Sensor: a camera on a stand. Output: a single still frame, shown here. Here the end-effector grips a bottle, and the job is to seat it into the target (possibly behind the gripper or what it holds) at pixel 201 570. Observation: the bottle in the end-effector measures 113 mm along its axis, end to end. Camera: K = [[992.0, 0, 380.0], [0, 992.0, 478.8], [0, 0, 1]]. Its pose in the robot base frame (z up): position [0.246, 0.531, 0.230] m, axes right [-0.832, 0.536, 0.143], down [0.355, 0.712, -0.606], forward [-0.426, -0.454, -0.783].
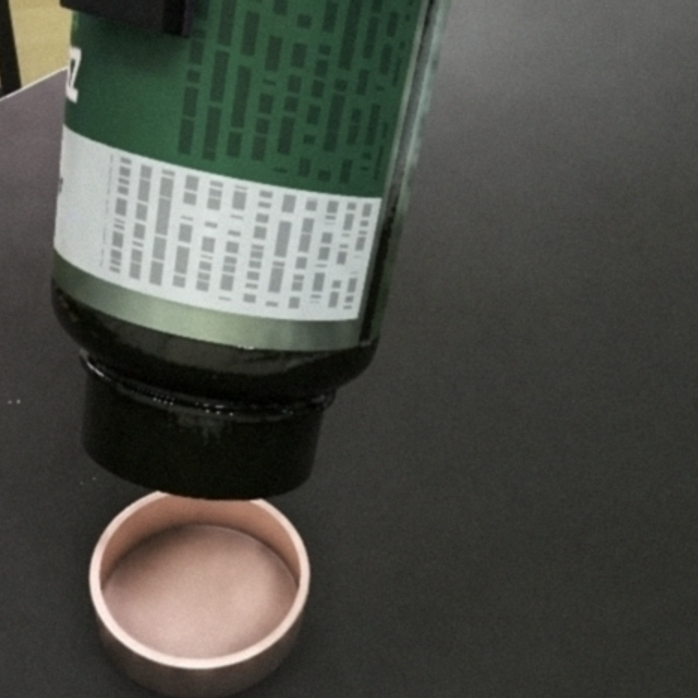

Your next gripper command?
Swing the bottle's upper end 7.5° left and 27.8° towards the camera, pivoting on its bottom. Then push it straight in.

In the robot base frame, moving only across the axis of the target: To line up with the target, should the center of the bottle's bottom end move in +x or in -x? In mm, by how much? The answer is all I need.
0.5 mm -x

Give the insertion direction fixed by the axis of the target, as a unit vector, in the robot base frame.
[0.00, 0.00, -1.00]

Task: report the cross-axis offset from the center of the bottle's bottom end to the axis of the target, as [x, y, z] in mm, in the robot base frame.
[-0.5, 0.0, 0.0]
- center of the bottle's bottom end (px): (199,450)
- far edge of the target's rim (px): (201,490)
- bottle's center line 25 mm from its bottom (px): (216,335)
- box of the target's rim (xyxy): [99, 491, 299, 658]
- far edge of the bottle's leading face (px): (192,408)
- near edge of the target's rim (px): (201,660)
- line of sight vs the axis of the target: 32.1°
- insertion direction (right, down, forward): [-0.14, 0.61, 0.78]
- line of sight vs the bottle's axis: 66.9°
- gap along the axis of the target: 47.3 mm
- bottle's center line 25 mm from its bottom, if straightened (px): (199,366)
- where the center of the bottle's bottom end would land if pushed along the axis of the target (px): (199,570)
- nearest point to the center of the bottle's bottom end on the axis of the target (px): (202,449)
